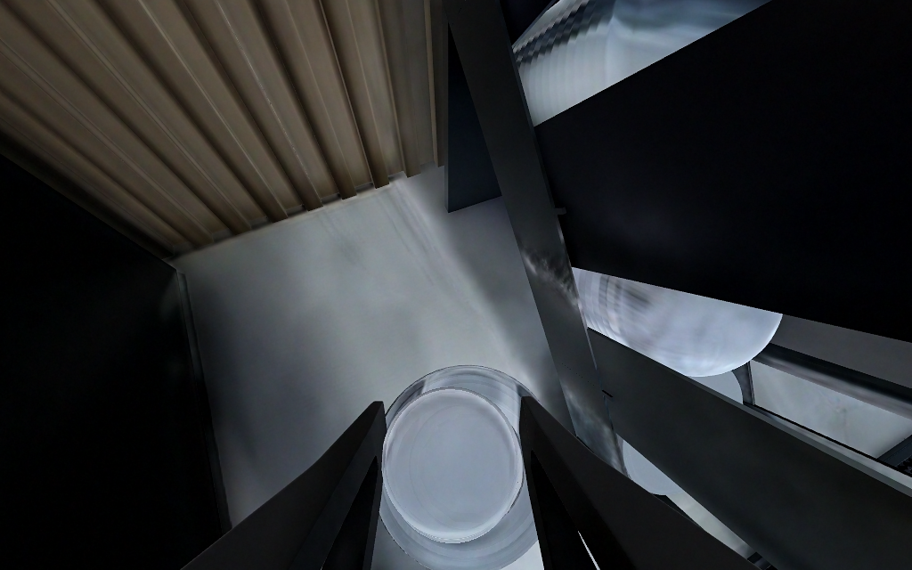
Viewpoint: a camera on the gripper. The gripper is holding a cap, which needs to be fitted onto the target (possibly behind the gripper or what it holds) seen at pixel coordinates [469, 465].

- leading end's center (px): (453, 463)
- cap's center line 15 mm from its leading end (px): (454, 456)
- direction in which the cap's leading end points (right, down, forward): [-0.02, 0.56, 0.83]
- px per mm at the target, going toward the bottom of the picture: 3.3
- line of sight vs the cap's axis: 7 degrees
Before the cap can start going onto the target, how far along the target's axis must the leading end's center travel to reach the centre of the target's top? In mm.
Unclear when looking along the axis: about 0 to 9 mm. A side view would settle it.
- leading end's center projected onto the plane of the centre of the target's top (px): (453, 463)
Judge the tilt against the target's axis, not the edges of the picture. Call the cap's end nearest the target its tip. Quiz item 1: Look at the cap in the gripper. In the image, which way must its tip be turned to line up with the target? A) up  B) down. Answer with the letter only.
A
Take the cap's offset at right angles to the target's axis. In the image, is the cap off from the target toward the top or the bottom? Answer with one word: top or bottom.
top
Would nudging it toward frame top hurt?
Yes
